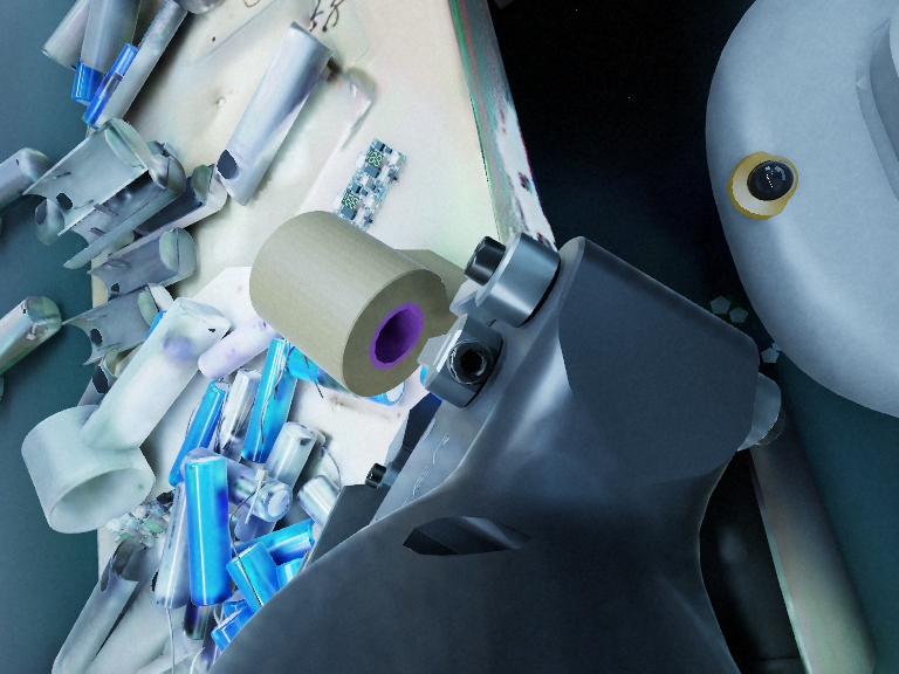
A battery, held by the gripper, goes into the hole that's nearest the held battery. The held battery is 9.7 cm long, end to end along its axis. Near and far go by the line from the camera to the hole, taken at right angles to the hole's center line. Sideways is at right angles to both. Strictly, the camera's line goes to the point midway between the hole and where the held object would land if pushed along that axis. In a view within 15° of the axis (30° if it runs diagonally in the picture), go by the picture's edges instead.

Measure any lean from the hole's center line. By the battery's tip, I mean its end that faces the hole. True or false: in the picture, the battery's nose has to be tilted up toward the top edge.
False

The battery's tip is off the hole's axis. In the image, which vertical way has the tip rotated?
Up

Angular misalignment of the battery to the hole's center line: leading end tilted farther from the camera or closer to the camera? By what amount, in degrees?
4° closer

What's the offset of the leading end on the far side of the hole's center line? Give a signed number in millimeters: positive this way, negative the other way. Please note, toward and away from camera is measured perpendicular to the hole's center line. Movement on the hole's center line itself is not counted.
3

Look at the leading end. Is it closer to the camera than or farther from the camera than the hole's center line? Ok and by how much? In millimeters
3 mm farther

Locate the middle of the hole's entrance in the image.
(398, 336)

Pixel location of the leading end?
(437, 362)

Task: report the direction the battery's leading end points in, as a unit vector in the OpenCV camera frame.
[-0.74, -0.53, 0.42]

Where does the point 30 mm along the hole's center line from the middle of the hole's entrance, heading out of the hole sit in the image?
(465, 382)

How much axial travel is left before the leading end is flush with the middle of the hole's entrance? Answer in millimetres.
16 mm

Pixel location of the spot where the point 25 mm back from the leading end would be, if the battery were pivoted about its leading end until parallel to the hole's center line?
(496, 403)

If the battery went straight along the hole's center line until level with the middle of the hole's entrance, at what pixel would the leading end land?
(402, 338)
